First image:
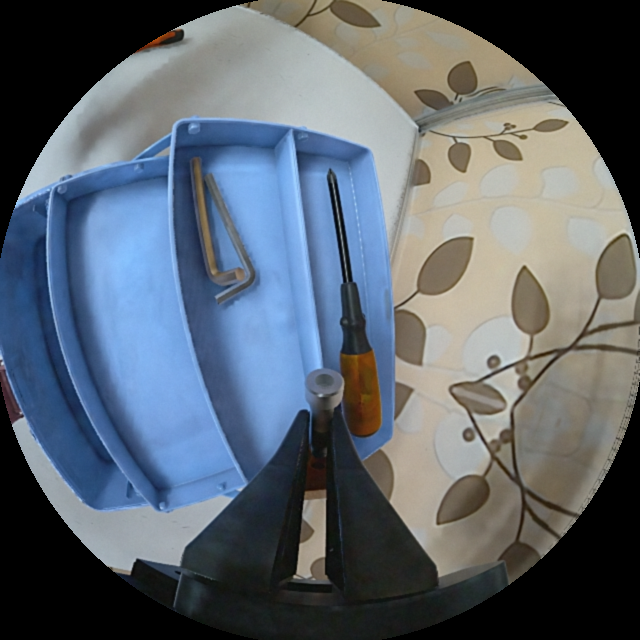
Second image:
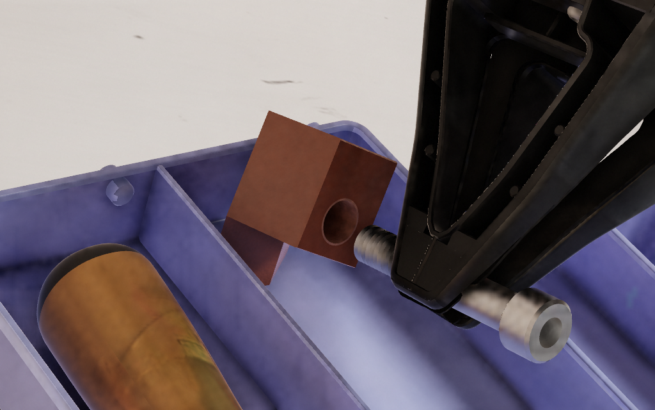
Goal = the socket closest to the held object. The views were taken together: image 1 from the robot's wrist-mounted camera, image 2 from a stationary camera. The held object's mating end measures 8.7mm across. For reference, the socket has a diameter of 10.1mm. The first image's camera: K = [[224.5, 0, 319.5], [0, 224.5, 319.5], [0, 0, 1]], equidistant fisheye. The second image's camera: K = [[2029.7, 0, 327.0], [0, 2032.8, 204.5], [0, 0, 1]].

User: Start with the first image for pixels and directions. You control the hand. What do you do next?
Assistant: Shift the held object 1.9 mm towards the camera. Then guide it straight in.
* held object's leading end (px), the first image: (319, 451)
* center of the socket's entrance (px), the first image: (318, 461)
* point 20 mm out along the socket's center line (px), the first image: (319, 447)
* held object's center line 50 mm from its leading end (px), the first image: (323, 391)
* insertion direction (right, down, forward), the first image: [-0.04, 0.84, 0.53]
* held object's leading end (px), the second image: (366, 242)
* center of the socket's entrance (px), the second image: (340, 222)
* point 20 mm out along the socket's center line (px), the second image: (401, 248)
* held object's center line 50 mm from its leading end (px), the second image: (529, 322)
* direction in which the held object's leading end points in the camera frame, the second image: [-0.65, -0.31, 0.69]
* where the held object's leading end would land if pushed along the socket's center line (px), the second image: (335, 229)
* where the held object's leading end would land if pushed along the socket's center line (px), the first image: (318, 458)
